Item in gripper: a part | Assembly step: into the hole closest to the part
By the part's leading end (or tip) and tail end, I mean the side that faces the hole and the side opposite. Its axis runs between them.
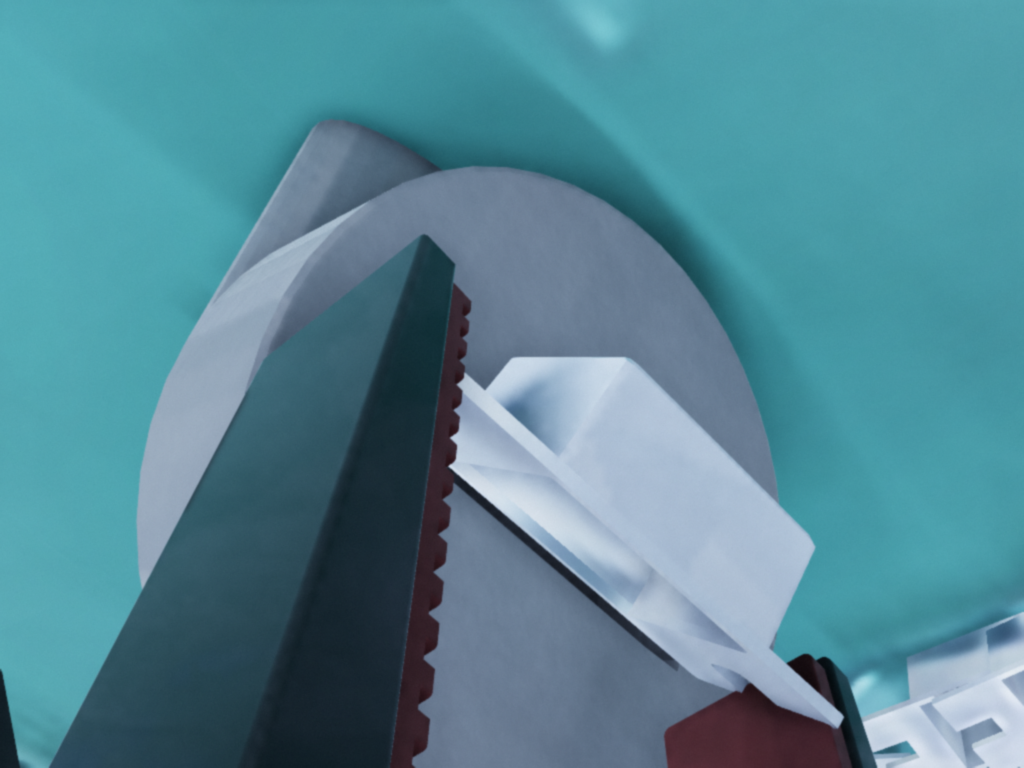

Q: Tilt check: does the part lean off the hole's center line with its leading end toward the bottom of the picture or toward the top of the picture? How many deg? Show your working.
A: Leading end at (563, 492)
20 mm back along its center line: (673, 502)
If it were straight, that would be at (691, 471)
The difference has a component of 28.4 px toward the bottom of the picture
At about 9.66 px/mm, that's 28.4 / 9.66 = 2.9 mm
Its tail end leans asin(2.9 / 20) = 8° that way, so its leading end points toward the top of the picture
Final answer: 8° up
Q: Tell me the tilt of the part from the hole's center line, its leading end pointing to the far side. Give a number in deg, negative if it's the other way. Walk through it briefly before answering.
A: Leading end at (563, 492)
20 mm back along its center line: (673, 502)
If it were straight, that would be at (691, 471)
The difference has a component of 19.8 px to the near side
At about 6.44 px/mm, that's 19.8 / 6.44 = 3.1 mm
Its tail end leans asin(3.1 / 20) = 9° that way, so its leading end points to the far side
Final answer: 9
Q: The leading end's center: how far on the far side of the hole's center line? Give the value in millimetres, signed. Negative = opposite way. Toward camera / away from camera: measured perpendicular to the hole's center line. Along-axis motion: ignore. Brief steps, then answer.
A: Leading end at (563, 492), hole at (560, 509)
Gap along the axis ≈ 21.5 mm
Pushed straight in, it lands at (453, 510)
Its miss has a component of 106.3 px to the near side
Scale that way ≈ 5.63 px/mm
Offset = 106.3 / 5.63 = 18.9 mm
Final answer: -18.9
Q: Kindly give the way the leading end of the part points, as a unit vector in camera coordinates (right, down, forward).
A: [-0.53, 0.02, 0.85]
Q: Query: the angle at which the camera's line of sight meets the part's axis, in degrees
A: 35
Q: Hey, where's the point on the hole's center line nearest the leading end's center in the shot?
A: (673, 492)
